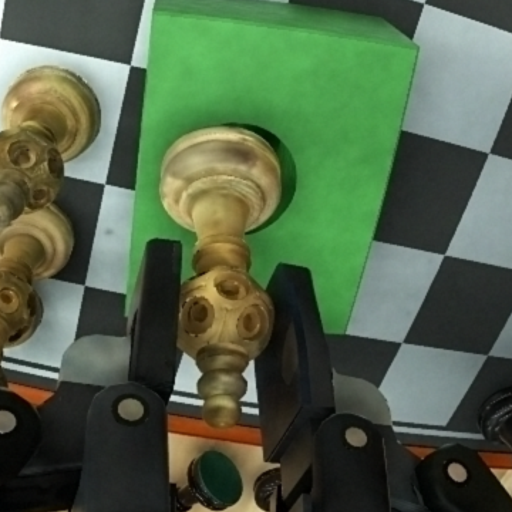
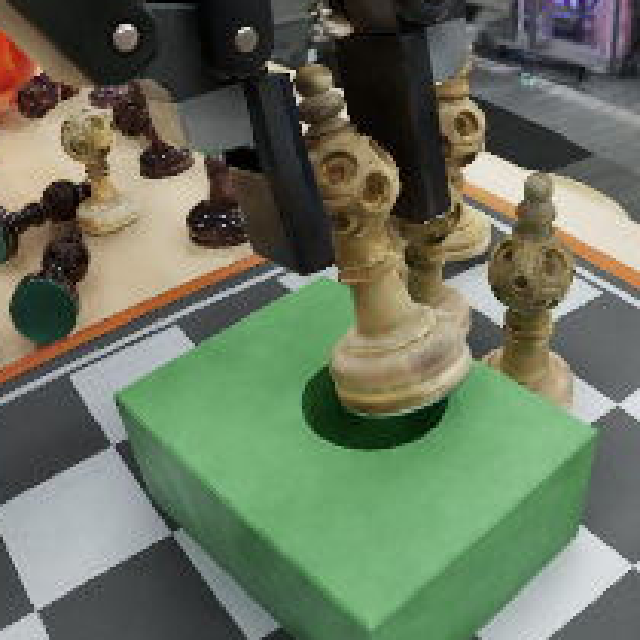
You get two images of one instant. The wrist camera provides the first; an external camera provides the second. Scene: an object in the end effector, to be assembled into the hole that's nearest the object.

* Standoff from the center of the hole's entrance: 5 mm
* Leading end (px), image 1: [220, 168]
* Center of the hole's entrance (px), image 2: [374, 397]
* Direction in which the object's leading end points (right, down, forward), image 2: [0.26, 0.84, 0.48]
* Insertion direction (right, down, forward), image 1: [0.02, -0.44, 0.90]
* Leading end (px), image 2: [406, 381]
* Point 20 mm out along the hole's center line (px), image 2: [368, 322]
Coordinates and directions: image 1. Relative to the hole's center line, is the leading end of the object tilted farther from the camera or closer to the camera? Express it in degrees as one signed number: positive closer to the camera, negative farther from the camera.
19
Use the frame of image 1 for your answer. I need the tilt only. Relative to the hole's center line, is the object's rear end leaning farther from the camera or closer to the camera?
Farther
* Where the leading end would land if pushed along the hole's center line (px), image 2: [407, 398]
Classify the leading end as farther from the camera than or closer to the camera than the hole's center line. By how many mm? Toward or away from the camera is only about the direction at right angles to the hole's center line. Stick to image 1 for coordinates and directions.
6 mm closer
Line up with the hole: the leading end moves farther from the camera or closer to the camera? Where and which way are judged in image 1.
Farther
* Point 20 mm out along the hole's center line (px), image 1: [240, 219]
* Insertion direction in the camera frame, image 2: [0.00, 0.74, 0.68]
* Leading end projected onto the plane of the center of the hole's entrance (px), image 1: [219, 160]
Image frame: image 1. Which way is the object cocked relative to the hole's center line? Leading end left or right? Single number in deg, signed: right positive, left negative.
4
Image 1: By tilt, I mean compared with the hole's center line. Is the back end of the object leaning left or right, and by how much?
Left, 4°
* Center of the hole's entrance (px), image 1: [234, 181]
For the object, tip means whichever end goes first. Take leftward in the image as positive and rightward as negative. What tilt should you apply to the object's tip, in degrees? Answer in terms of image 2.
14°
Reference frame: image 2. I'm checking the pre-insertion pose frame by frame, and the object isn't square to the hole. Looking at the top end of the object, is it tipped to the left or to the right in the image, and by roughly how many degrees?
To the left, about 14°
